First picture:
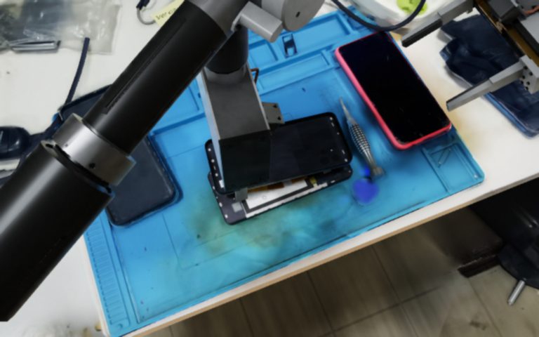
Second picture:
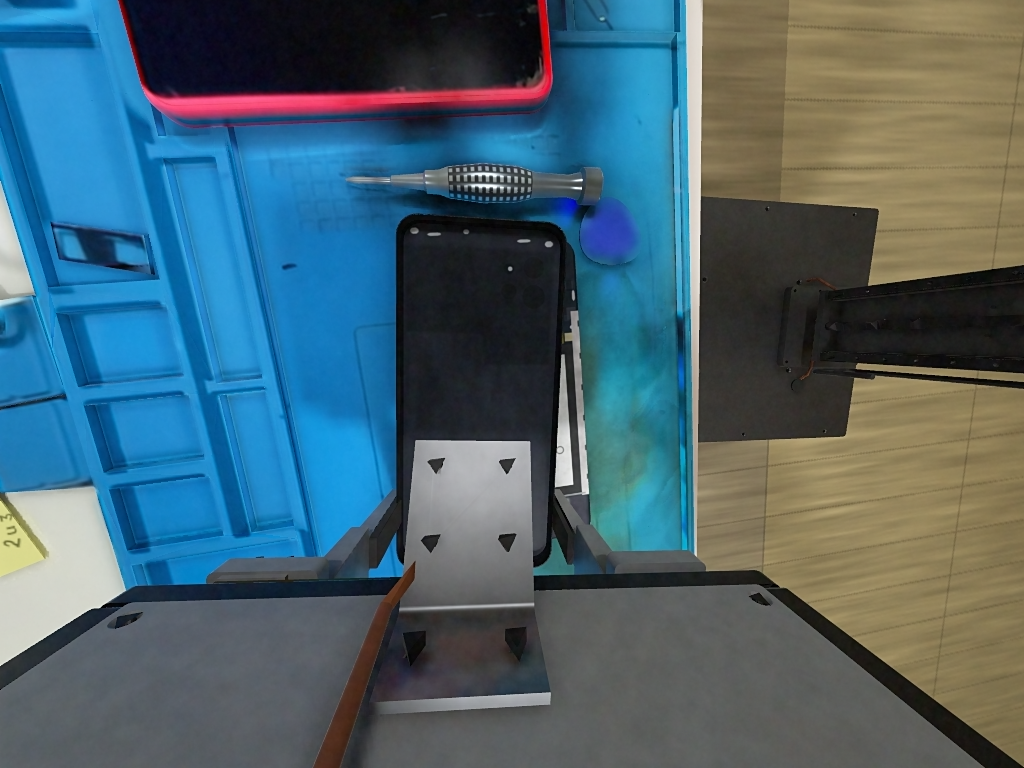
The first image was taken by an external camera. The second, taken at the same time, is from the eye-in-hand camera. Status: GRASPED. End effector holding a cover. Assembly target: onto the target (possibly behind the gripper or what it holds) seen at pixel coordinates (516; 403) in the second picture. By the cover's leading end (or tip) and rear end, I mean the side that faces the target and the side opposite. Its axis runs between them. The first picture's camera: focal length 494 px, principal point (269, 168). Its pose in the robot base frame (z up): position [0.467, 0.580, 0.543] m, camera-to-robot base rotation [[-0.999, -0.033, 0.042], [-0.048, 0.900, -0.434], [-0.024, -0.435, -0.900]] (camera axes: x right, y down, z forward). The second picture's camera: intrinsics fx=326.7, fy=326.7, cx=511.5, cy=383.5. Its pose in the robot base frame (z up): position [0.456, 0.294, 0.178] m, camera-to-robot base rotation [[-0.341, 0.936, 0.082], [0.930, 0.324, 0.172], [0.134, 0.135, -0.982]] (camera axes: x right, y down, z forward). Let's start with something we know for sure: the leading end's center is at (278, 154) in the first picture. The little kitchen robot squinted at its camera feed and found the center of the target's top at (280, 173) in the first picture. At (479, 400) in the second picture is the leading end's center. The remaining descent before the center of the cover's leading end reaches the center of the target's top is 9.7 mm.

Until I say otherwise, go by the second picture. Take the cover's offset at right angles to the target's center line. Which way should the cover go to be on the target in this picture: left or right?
right

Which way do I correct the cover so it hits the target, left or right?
right

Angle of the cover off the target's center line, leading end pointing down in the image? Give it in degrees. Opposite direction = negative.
2

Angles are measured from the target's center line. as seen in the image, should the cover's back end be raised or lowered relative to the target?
it should be lowered.

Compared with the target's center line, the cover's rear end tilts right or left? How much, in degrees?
4° left

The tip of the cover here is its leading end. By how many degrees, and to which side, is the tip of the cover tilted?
4° to the right

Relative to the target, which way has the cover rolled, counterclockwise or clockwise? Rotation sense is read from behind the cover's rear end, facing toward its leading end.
clockwise

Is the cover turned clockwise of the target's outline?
Yes.

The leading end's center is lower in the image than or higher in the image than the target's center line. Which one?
higher

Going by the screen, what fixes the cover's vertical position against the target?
Bring it lower
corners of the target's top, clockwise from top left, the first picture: (205, 171), (328, 125), (355, 174), (226, 226)
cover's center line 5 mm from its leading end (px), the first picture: (278, 152)
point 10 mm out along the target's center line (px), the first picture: (280, 169)
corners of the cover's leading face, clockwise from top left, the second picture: (406, 225), (558, 234), (543, 552), (405, 553)
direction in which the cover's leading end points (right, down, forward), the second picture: [-0.07, -0.11, 0.99]
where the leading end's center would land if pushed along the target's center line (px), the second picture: (478, 396)
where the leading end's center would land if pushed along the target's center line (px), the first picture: (278, 158)
